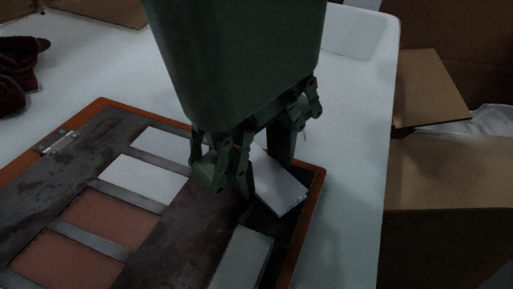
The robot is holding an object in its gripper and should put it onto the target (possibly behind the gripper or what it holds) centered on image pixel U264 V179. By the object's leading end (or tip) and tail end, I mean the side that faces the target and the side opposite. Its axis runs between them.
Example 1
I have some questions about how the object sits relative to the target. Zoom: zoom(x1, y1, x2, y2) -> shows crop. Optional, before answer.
zoom(170, 90, 340, 260)
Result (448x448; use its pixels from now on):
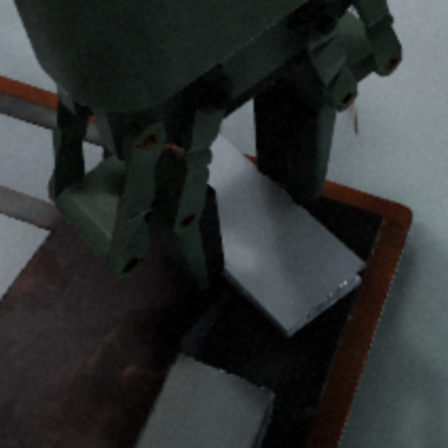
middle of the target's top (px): x=249, y=236
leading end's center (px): x=250, y=226
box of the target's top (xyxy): [142, 156, 363, 334]
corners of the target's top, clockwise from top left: x=142, y=197, x=216, y=156, x=363, y=278, x=288, y=334
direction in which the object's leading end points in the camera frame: [0.07, 0.59, 0.81]
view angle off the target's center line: 41 degrees
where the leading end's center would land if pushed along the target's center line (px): x=248, y=238

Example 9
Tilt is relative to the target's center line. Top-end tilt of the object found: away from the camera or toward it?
The top end is tilted 12° toward the camera.

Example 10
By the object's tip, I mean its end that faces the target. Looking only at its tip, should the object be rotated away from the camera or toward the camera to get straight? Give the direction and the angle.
Toward the camera, 12°

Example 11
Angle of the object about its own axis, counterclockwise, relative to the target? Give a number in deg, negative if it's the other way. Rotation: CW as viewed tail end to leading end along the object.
-1

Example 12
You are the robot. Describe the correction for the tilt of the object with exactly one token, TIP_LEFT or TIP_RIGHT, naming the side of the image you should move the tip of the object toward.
TIP_LEFT

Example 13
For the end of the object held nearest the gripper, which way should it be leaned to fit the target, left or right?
right
